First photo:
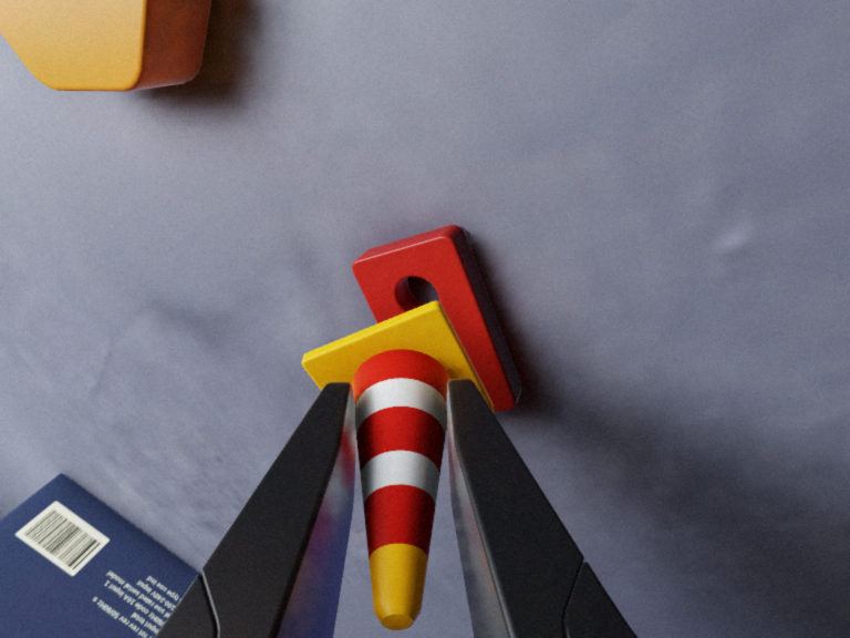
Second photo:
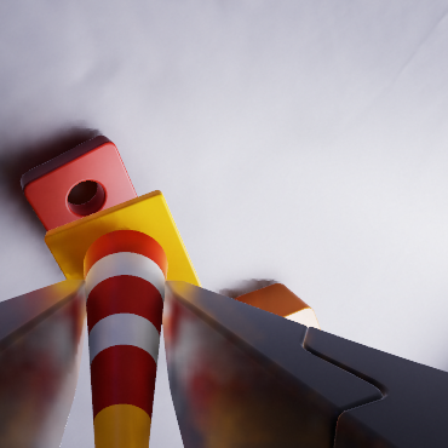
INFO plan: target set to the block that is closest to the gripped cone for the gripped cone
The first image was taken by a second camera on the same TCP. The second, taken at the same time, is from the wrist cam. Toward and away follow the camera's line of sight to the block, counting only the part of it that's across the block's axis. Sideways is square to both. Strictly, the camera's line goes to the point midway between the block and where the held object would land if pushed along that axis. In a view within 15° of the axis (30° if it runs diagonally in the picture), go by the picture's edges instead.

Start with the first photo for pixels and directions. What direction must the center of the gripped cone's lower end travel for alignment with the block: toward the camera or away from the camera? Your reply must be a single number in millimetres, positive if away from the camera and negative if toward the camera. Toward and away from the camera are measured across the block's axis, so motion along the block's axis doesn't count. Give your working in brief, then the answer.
The first photo: leading end at (402, 380), block at (433, 337)
The second photo: leading end at (125, 259), block at (101, 226)
Let g be the gap along the axis, d the offset away from the first photo's camera, and s the offset to the right in the first photo
s ≈ -0.5 mm
In the first photo it looks 10.4 mm out along the axis: 0.63 g + 0.78 d = 10.4
In the second photo it looks 9.5 mm out along the axis: 0.58 g - 0.47 d - 0.66 s = 9.5
Solving: g = 16.1 mm, d = 0.3 mm
Answer: -0.3
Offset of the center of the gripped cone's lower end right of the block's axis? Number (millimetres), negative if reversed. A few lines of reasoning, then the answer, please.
Leading end at (402, 380), block at (433, 337)
Gap along the axis ≈ 16.0 mm
Pushed straight on, it lands at (430, 337)
Its miss has a component of 2.4 px left
Scale that way ≈ 4.53 px/mm
Offset = 2.4 / 4.53 = 0.5 mm
Answer: -0.5
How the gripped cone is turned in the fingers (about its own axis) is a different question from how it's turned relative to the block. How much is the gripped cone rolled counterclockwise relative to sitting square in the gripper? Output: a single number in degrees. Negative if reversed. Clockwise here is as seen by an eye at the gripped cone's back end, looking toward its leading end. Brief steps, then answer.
Across its leading end, its midline runs from (339, 404) to (468, 355)
Square in the fingers, that would run from (329, 382) to (473, 378)
So it's rolled about 24° counterclockwise
Answer: 24
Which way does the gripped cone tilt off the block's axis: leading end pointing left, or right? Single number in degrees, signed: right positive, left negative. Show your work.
Leading end at (402, 380)
30 mm back along its center line: (399, 516)
If it were straight, that would be at (320, 502)
The difference has a component of 72.5 px right
At about 6.94 px/mm, that's 72.5 / 6.94 = 10.4 mm
Its back end leans asin(10.4 / 30) = 20° that way, so its leading end points left
Answer: -20
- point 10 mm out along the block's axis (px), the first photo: (416, 363)
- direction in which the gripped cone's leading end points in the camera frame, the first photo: [-0.03, -0.54, 0.84]
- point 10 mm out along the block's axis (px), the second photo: (114, 246)
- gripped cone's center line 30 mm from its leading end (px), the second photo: (123, 378)
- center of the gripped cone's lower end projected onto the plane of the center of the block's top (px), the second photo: (104, 225)
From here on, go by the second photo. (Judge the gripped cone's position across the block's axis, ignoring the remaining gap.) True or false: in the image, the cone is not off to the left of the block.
True
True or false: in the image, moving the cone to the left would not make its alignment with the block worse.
True
